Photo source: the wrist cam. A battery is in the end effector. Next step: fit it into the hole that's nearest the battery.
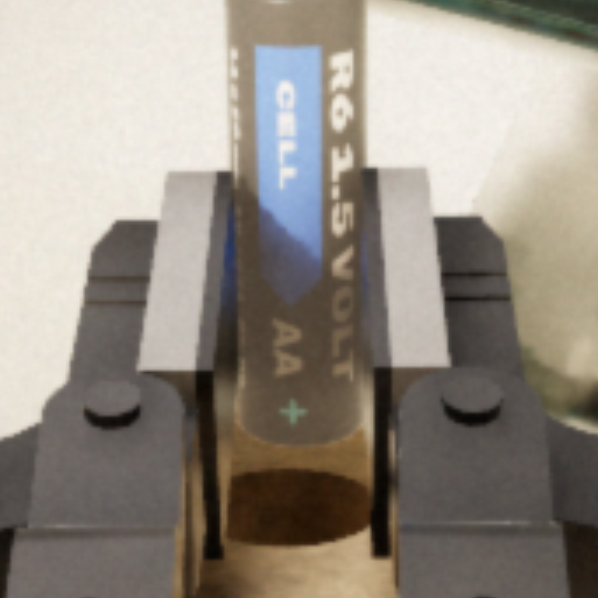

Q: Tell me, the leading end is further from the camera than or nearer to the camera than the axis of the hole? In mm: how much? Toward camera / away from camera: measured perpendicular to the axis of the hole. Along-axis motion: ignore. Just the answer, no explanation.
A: Further, 8 mm

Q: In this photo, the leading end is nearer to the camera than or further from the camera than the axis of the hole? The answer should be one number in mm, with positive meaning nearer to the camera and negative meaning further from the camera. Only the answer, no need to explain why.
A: -8
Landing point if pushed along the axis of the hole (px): [301, 475]

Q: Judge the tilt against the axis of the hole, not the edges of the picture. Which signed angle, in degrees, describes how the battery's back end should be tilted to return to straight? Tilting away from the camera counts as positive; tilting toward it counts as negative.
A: +4°

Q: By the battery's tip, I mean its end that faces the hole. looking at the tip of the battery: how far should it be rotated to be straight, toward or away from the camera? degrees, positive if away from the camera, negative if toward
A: -4°
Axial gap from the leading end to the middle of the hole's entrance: 6 mm
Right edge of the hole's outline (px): [381, 505]
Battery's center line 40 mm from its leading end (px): [296, 68]
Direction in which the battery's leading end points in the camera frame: [0.02, 0.89, 0.45]

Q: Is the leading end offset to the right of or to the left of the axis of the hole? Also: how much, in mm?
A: Right, 2 mm

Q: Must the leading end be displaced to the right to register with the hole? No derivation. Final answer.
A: No
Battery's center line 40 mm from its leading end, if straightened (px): [300, 61]
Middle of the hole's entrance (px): [286, 506]
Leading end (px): [301, 429]
